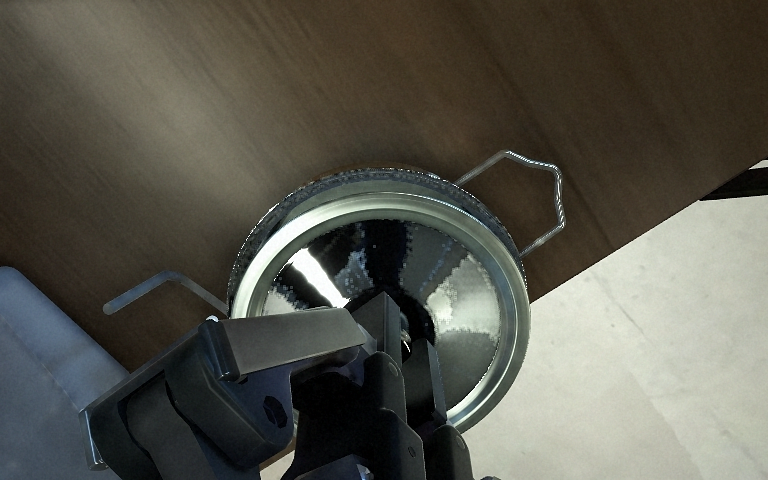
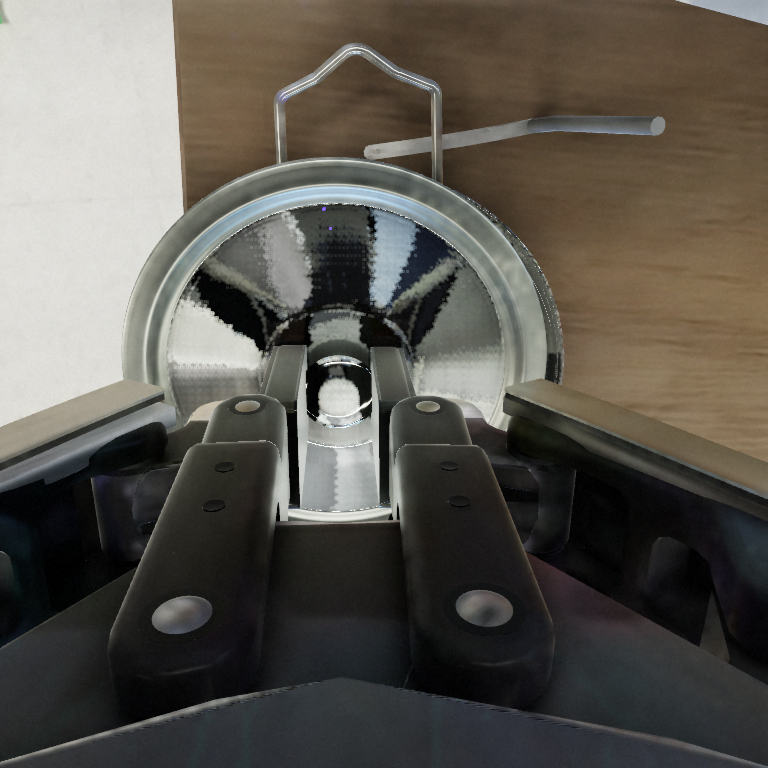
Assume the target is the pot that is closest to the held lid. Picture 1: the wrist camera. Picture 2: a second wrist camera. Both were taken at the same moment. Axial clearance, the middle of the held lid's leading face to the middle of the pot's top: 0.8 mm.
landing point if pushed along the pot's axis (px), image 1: (381, 330)
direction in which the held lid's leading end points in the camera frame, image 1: [-0.07, -0.37, 0.93]
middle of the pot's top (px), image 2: (361, 383)
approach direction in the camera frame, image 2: [-0.06, -0.41, 0.91]
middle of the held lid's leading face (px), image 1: (382, 331)
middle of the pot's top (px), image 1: (379, 313)
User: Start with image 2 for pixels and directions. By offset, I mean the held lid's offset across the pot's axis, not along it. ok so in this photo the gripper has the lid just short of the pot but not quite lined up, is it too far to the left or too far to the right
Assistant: too far to the left
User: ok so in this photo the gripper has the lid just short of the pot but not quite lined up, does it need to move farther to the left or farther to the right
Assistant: farther to the right
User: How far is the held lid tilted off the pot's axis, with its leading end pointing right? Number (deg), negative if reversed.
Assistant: 0
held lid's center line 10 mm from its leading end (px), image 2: (338, 391)
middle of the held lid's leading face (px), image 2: (338, 372)
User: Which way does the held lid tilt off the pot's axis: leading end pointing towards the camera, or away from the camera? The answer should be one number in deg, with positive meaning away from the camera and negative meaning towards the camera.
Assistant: -1
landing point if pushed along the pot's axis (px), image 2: (338, 371)
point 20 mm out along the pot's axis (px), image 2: (365, 421)
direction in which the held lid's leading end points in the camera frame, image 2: [-0.06, -0.42, 0.90]
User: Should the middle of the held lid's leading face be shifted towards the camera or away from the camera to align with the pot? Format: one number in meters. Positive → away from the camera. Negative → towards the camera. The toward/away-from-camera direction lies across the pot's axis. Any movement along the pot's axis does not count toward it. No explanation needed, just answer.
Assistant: +0.003
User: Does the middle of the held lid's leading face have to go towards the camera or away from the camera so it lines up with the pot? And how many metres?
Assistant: away, 0.003 m
